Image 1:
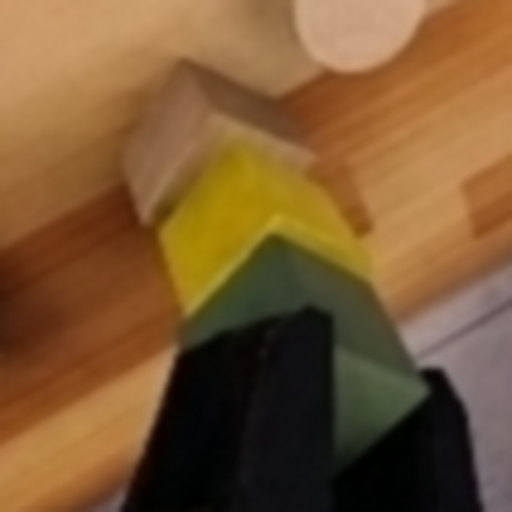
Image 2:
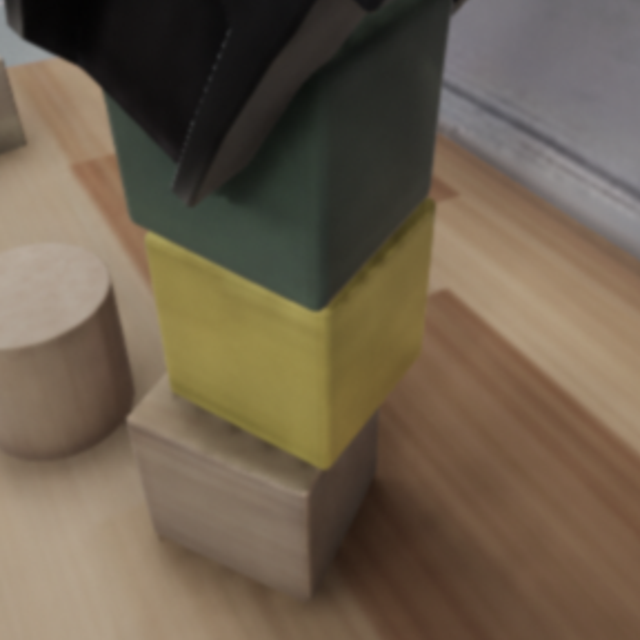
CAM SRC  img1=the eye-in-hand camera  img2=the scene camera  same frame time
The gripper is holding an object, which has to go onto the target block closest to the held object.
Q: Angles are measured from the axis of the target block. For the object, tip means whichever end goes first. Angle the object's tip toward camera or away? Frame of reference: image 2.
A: toward

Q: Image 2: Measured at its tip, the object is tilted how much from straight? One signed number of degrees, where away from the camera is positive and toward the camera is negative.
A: +5°

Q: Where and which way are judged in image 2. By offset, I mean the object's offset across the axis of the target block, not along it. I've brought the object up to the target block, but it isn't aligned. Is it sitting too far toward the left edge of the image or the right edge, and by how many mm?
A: The left edge, 1.2 mm

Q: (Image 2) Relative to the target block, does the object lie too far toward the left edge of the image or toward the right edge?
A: It lies too far toward the left edge.

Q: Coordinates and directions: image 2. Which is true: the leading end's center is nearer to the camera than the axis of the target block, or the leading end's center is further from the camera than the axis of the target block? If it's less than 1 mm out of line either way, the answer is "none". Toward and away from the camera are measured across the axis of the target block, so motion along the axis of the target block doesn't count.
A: Nearer

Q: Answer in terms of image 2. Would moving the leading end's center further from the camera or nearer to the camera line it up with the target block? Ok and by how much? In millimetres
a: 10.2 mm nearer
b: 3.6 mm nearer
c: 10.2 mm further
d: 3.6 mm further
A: d

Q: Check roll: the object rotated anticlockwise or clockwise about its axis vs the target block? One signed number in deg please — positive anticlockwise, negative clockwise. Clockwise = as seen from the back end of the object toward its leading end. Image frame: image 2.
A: -1

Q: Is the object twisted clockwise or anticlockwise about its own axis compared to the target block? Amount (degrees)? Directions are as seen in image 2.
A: Clockwise, 1°

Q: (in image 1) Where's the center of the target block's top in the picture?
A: (286, 295)

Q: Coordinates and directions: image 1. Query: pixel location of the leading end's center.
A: (275, 306)

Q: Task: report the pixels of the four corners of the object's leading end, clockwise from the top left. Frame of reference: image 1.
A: (272, 226), (373, 281), (277, 374), (170, 333)

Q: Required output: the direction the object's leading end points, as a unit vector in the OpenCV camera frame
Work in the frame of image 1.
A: [-0.31, -0.58, 0.76]

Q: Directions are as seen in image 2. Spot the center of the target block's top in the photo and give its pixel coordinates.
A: (294, 214)

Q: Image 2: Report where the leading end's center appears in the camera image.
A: (284, 206)

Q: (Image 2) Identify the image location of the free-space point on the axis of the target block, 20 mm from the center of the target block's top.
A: (288, 67)

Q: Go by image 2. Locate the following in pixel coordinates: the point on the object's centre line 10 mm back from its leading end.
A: (282, 136)

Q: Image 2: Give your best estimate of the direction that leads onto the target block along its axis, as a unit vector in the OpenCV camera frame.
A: [0.01, 0.80, 0.61]

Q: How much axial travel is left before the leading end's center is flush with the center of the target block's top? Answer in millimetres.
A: 3.7 mm

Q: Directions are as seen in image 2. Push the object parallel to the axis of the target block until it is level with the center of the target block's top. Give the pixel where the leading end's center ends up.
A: (285, 231)

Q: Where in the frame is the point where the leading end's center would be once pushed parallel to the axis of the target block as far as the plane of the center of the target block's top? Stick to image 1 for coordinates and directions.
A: (268, 293)
